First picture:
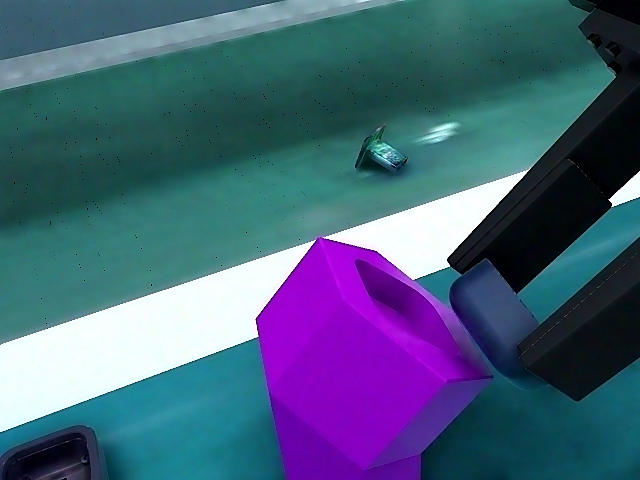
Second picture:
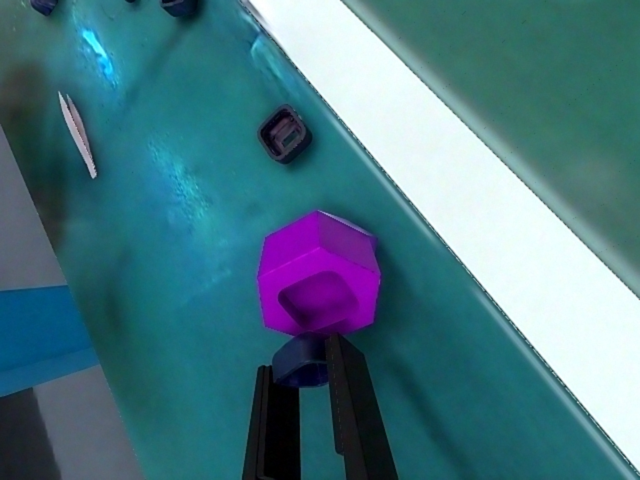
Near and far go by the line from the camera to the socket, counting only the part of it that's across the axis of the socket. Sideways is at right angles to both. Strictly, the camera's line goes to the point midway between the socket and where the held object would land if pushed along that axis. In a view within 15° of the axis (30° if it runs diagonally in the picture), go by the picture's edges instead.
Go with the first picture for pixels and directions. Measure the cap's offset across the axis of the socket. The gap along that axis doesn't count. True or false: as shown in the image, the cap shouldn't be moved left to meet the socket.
False
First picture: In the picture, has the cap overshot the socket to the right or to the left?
It has overshot to the right.
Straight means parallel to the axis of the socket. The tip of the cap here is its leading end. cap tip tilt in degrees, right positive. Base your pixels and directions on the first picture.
-12
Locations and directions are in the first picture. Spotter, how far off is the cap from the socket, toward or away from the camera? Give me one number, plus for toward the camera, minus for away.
+1 mm
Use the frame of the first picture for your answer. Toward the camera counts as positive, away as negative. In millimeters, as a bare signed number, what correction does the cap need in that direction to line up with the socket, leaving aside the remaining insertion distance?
-1
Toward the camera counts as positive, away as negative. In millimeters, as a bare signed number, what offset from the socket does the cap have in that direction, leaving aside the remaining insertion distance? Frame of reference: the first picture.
1
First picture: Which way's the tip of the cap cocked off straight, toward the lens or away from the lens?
Toward
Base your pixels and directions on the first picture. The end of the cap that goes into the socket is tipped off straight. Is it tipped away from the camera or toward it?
toward
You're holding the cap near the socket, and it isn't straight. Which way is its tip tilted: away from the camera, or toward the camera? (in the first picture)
toward
